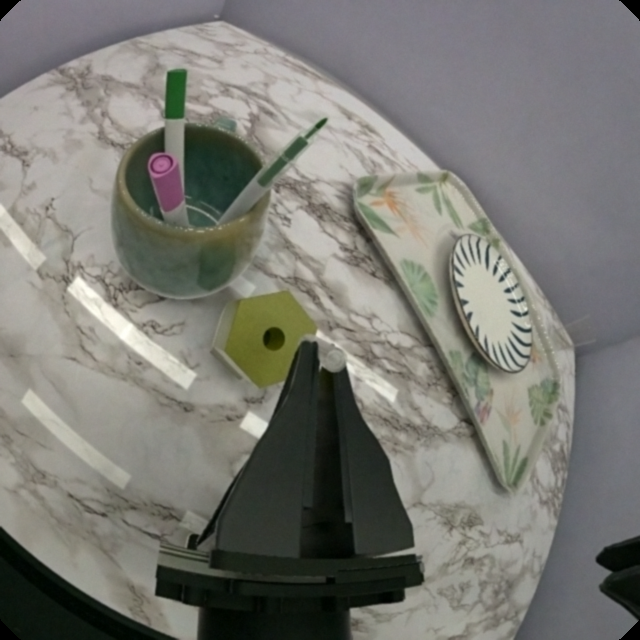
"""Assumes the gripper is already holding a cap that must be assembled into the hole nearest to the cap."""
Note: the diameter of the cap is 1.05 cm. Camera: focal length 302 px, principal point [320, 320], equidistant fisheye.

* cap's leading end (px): [308, 344]
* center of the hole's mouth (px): [274, 338]
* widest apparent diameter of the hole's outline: 24 px
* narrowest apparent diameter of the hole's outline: 22 px
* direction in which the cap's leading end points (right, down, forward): [-0.27, -0.06, 0.96]
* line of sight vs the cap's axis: 16°
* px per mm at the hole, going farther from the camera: 1.6
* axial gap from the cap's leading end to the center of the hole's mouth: 0.033 m
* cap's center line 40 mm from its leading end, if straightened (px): [359, 351]
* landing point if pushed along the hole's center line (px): [281, 340]
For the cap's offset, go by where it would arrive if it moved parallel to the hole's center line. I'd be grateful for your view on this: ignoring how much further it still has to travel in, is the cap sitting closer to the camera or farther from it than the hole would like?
farther
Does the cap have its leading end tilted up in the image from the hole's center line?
yes
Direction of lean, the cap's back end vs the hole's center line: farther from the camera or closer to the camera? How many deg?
closer, 13°
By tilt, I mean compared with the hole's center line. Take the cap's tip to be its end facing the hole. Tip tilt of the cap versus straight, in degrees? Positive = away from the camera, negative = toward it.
+13°
